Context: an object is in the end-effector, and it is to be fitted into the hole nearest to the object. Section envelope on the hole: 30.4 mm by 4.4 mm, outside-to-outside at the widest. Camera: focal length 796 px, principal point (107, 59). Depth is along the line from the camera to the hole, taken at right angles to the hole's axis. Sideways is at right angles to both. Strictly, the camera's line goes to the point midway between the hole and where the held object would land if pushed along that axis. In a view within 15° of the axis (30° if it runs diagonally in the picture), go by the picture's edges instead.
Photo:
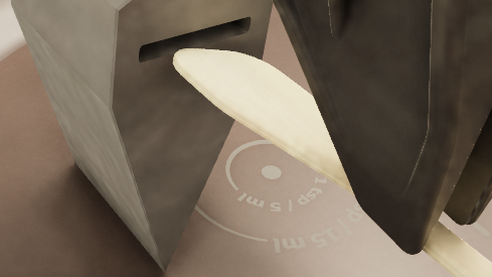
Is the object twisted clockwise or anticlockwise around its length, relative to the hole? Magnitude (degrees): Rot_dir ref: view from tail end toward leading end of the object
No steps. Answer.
17.4 degrees clockwise
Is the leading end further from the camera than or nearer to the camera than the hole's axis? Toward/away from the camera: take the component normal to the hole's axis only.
Further
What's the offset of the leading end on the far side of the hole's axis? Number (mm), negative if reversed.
+1.8
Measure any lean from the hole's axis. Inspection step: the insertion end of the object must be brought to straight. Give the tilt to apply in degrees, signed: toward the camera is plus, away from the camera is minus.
2.6°
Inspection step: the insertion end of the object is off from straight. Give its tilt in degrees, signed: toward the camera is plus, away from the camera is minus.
-2.6°
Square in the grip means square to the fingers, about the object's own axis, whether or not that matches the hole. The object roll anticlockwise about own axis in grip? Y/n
No
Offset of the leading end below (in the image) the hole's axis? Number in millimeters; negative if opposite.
+0.8
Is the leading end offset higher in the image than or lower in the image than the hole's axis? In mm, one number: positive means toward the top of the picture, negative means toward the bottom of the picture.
-0.8
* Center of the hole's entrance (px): (196, 38)
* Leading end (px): (208, 52)
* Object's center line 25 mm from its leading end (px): (280, 112)
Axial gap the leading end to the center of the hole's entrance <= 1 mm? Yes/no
No
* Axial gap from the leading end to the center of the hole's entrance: 3.6 mm
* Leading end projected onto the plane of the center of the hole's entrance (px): (198, 45)
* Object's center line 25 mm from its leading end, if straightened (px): (283, 114)
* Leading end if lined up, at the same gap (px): (206, 46)
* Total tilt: 2.6 degrees
